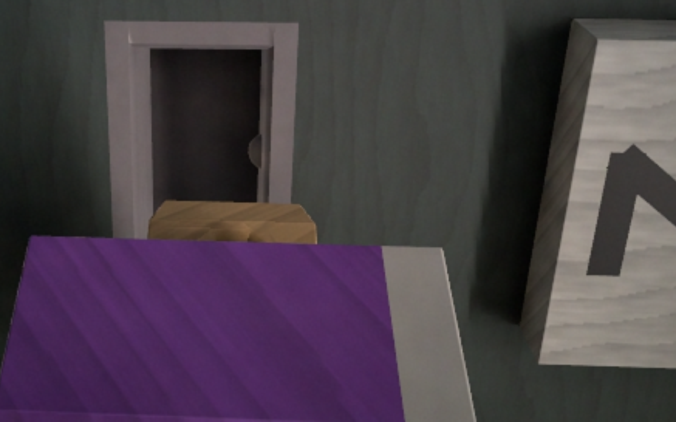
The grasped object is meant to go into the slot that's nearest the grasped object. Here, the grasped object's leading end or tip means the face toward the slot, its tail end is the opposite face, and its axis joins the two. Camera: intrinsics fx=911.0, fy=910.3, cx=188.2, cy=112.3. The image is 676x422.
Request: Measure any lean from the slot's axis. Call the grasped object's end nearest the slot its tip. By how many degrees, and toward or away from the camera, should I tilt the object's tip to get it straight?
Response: 21 degrees, away from the camera.

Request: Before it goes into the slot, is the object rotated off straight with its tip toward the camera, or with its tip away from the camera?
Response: It's rotated with its tip toward the camera.

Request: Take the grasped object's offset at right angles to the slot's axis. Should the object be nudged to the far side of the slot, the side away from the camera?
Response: No

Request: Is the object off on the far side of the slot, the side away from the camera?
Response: Yes

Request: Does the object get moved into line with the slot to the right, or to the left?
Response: left

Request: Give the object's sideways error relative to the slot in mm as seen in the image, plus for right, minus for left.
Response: +5 mm
